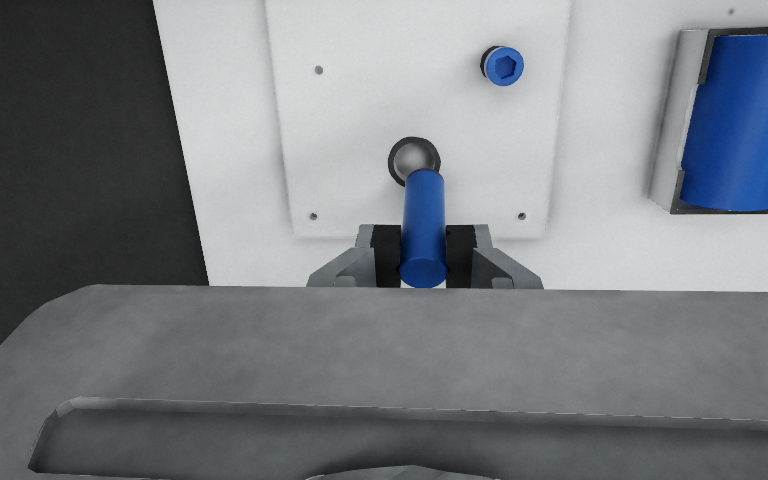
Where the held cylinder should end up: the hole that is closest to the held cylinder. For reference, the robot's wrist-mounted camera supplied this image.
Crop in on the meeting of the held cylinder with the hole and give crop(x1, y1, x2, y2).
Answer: crop(300, 100, 530, 330)
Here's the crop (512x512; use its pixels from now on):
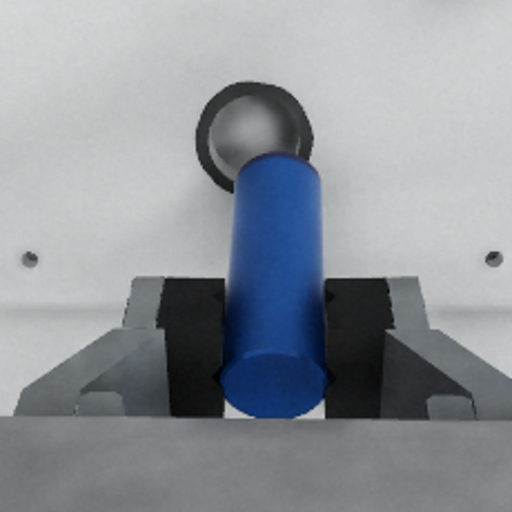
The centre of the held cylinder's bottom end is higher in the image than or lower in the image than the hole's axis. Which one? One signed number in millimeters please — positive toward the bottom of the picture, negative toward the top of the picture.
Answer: 7
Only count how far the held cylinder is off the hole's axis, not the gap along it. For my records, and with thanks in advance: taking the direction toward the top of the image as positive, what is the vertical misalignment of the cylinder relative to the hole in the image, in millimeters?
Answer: -7 mm
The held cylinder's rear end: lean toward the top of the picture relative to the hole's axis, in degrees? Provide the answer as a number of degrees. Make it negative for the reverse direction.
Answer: -20
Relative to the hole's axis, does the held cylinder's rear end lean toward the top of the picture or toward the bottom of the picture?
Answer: down
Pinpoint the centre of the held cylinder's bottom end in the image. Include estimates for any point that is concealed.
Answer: (278, 186)
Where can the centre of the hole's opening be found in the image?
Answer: (254, 141)
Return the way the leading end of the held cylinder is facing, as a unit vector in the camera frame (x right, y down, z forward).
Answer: [0.08, -0.68, 0.73]
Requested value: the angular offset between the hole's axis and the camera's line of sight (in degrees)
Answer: 14
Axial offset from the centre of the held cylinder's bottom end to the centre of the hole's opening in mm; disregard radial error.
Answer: Can't tell exactly when looking along the axis: roughly 0 to 19 mm. A look from the side would settle it.
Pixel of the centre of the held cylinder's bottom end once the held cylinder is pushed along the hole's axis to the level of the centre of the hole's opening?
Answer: (278, 178)
